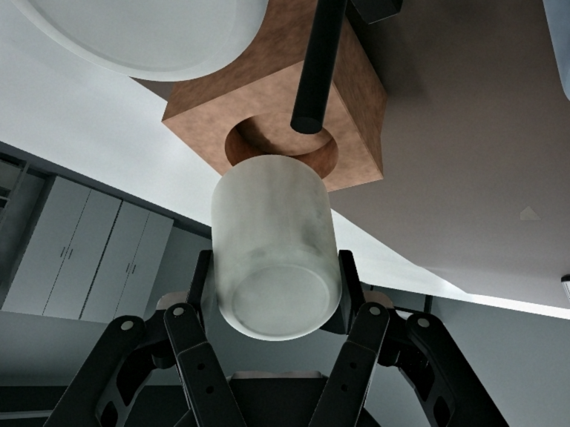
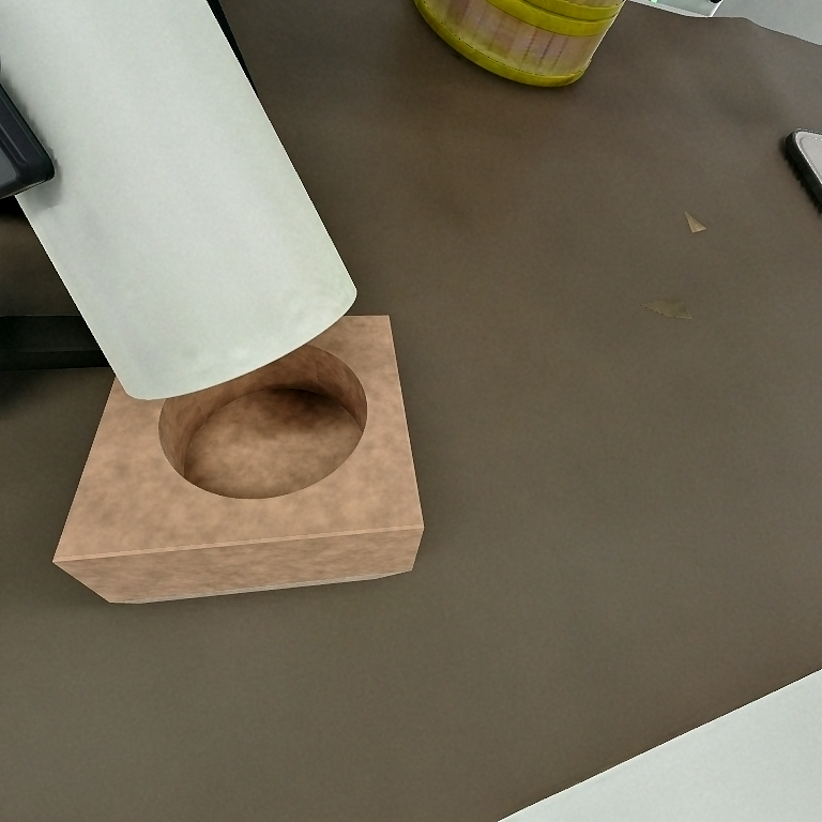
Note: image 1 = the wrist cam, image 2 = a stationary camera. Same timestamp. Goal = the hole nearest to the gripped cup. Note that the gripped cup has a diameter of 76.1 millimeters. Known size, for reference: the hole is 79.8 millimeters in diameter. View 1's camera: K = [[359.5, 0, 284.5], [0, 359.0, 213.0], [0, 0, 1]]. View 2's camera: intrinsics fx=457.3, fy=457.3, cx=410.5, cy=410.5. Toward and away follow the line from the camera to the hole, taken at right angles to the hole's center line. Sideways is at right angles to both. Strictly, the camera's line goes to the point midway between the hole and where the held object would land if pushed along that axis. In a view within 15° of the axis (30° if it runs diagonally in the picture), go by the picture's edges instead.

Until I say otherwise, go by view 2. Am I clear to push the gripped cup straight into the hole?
Not yet. Tilt the gripped cup's back end 14° right and 26° to the near side, pivoting on its leading end. Move the gripped cup 3.6 mm to the far side. Then guide it straight in.
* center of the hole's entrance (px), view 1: (281, 155)
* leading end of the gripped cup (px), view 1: (270, 209)
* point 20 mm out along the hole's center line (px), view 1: (279, 178)
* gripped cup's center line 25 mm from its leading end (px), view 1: (273, 231)
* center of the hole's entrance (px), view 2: (267, 409)
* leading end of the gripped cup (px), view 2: (245, 332)
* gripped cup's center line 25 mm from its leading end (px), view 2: (204, 255)
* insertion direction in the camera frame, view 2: [-0.10, 0.62, 0.78]
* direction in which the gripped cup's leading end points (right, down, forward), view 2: [0.30, 0.81, 0.51]
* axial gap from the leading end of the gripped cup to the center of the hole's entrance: 44.2 mm
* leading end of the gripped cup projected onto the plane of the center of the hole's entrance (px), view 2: (266, 416)
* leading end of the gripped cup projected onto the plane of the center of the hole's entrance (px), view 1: (276, 156)
